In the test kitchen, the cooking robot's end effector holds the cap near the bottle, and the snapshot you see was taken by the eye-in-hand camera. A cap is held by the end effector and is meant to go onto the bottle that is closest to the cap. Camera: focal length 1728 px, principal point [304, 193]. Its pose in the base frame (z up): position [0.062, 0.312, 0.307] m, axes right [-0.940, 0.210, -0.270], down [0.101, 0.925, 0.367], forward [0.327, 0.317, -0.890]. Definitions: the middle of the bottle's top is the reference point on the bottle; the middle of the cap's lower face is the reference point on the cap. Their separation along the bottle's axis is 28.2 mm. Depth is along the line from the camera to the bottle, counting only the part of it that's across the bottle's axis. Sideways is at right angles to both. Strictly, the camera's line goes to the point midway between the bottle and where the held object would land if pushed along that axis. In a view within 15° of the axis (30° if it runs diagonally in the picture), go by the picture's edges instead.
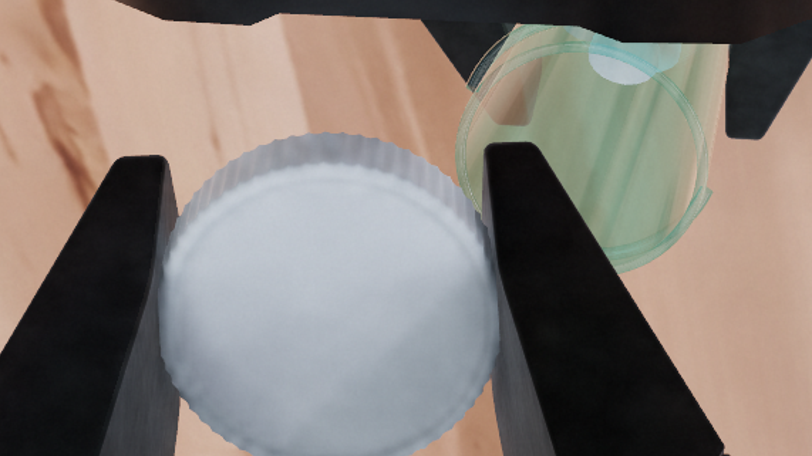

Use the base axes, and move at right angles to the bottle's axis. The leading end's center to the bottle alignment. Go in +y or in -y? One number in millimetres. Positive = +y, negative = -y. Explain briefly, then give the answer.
Move right ≈ 14.0 mm, along [-0.82, 0.57, 0.00]
Move away from the camera ≈ -7.0 mm, along [0.57, 0.82, 0.00]
y: 14.0 × 0.57 + -7.0 × 0.82 = 2.2 mm
=> 2.2

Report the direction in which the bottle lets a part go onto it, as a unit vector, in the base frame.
[0.00, 0.00, -1.00]

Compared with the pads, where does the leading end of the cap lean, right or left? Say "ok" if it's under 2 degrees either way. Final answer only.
ok

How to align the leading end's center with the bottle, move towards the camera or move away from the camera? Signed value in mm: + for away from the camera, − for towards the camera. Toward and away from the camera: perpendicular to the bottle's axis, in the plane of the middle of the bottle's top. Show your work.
Leading end at [330, 286], bottle at [578, 164]
Gap along the axis ≈ 28.2 mm
Pushed straight on, it lands at [408, 160]
Its miss has a component of 71.0 px away from the camera
Scale that way ≈ 10.1 px/mm
Offset = 71.0 / 10.1 = 7.0 mm
=> -7.0

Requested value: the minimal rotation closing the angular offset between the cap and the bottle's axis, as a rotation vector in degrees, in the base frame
[4, 13, 0]

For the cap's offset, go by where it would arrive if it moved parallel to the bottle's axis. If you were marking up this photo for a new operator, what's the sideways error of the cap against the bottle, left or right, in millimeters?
Left, 14.0 mm

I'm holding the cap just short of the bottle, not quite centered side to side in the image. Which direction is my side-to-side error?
Leftward.

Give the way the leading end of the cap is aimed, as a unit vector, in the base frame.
[0.23, -0.07, -0.97]

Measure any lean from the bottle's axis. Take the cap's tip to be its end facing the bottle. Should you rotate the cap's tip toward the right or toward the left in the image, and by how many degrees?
Toward the right, 13°

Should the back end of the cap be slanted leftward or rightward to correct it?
It should be slanted leftward.

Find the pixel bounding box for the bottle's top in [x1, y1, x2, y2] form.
[455, 43, 707, 277]

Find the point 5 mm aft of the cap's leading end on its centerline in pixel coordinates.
[328, 316]

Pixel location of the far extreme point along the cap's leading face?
[270, 421]

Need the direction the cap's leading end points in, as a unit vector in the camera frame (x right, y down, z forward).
[0.04, -0.40, 0.92]

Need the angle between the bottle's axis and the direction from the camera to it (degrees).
22

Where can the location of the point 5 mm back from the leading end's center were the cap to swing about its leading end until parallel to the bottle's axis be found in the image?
[313, 314]
